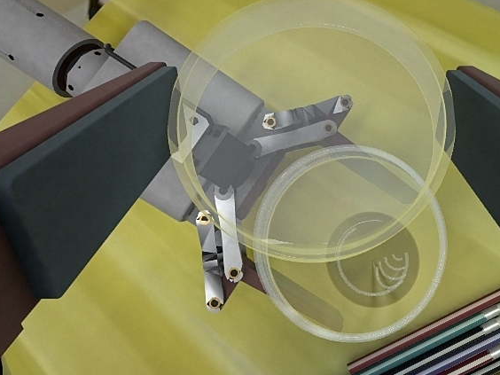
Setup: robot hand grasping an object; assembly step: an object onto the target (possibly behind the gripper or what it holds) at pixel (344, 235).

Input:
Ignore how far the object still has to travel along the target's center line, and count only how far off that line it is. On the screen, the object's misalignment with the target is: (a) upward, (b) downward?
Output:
(a) upward
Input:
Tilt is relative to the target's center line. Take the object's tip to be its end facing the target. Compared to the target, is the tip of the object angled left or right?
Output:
Left.
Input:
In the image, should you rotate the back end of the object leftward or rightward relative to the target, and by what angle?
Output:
Leftward, 11°
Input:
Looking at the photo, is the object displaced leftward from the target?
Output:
Yes
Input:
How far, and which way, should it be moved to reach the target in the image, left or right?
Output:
4.7 mm right
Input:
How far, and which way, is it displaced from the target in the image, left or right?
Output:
4.7 mm left
